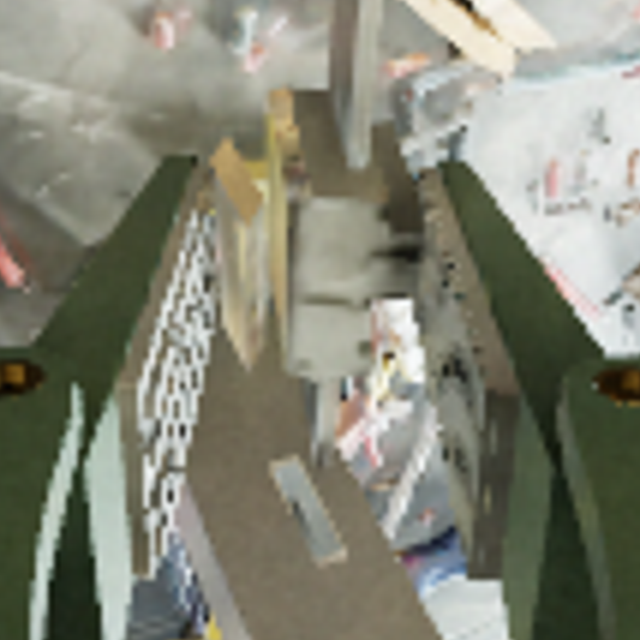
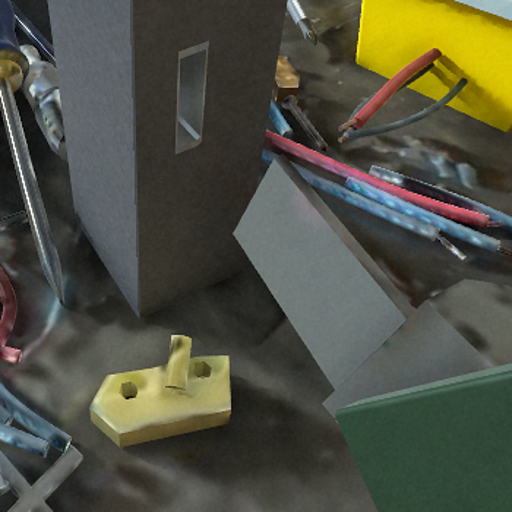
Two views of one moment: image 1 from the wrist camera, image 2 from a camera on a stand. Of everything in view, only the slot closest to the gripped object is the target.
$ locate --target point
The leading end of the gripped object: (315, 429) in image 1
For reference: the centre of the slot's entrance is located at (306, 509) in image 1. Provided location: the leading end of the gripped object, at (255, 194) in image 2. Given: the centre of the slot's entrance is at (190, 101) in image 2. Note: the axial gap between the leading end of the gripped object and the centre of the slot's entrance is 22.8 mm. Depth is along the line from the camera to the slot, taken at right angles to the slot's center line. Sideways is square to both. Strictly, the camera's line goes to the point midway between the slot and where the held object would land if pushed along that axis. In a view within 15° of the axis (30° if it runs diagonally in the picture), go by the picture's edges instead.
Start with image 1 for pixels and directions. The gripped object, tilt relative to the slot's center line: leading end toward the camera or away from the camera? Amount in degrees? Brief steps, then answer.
If it were straight, the gripped object would be seen about 35° from end-on
It's seen about 41° from end-on
Its tail end leans 41 - 35 = 6° away from the camera, so its leading end points toward the camera
Answer: toward, 6 deg
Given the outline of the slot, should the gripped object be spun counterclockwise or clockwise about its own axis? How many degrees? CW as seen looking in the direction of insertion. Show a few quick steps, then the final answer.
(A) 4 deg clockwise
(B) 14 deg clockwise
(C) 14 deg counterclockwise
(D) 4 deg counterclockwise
Across its leading end, its midline runs from (308, 429) to (321, 428)
Matched to the slot, that would run from (308, 431) to (321, 427)
So it's rolled about 14° clockwise
Answer: C
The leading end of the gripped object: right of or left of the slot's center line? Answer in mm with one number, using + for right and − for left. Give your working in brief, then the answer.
Leading end at (315, 429), slot at (306, 509)
Gap along the axis ≈ 22.8 mm
Pushed straight in, it lands at (309, 494)
Its miss has a component of 1.9 px right
Scale that way ≈ 5.24 px/mm
Offset = 1.9 / 5.24 = 0.4 mm
Answer: 0.4
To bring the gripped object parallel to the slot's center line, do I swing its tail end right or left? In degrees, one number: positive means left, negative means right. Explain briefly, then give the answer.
Leading end at (315, 429)
50 mm back along its center line: (329, 208)
If it were straight, that would be at (330, 231)
The difference has a component of 3.0 px left
At about 6.87 px/mm, that's 3.0 / 6.87 = 0.4 mm
Its tail end leans asin(0.4 / 50) = 0° that way
Answer: 0
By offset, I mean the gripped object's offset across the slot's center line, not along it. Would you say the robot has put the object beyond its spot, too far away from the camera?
Yes
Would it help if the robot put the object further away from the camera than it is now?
No
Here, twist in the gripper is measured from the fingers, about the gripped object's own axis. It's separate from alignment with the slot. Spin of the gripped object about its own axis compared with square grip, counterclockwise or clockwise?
counterclockwise
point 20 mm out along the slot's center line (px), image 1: (311, 453)
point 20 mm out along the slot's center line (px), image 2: (256, 167)
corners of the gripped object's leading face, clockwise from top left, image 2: (271, 155), (283, 153), (241, 228), (230, 231)
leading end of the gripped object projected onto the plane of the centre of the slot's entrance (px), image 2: (181, 117)
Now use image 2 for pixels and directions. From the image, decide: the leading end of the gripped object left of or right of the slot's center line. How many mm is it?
left, 3.2 mm
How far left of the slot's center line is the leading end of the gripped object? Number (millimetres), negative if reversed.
3.2
